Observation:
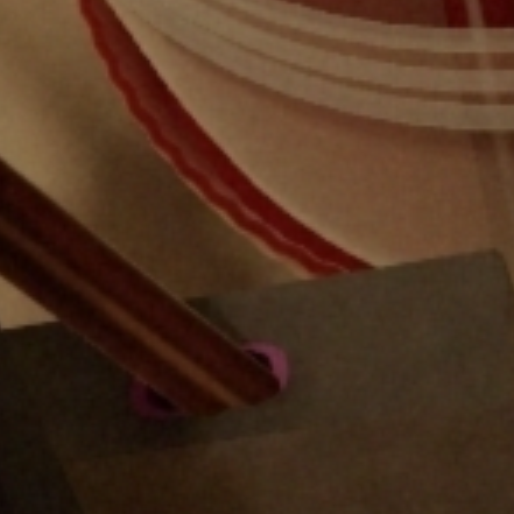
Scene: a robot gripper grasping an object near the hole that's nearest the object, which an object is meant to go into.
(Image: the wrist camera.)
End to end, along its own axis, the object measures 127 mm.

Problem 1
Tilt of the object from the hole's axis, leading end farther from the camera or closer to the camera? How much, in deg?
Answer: Farther, 6°
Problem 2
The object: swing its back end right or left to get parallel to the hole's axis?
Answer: Right
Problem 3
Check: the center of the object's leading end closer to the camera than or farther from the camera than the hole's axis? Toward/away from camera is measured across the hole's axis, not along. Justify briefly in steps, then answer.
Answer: Leading end at (232, 395), hole at (208, 380)
Gap along the axis ≈ 1.2 mm
Pushed straight in, it lands at (238, 407)
Its miss has a component of 36.9 px closer to the camera
Scale that way ≈ 14.07 px/mm
Offset = 36.9 / 14.07 = 2.6 mm
Answer: Closer
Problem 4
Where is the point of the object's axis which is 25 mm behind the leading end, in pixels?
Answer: (16, 230)
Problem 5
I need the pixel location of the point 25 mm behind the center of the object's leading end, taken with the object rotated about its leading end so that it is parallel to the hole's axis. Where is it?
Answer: (96, 133)
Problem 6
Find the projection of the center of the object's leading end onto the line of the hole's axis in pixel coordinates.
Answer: (202, 369)
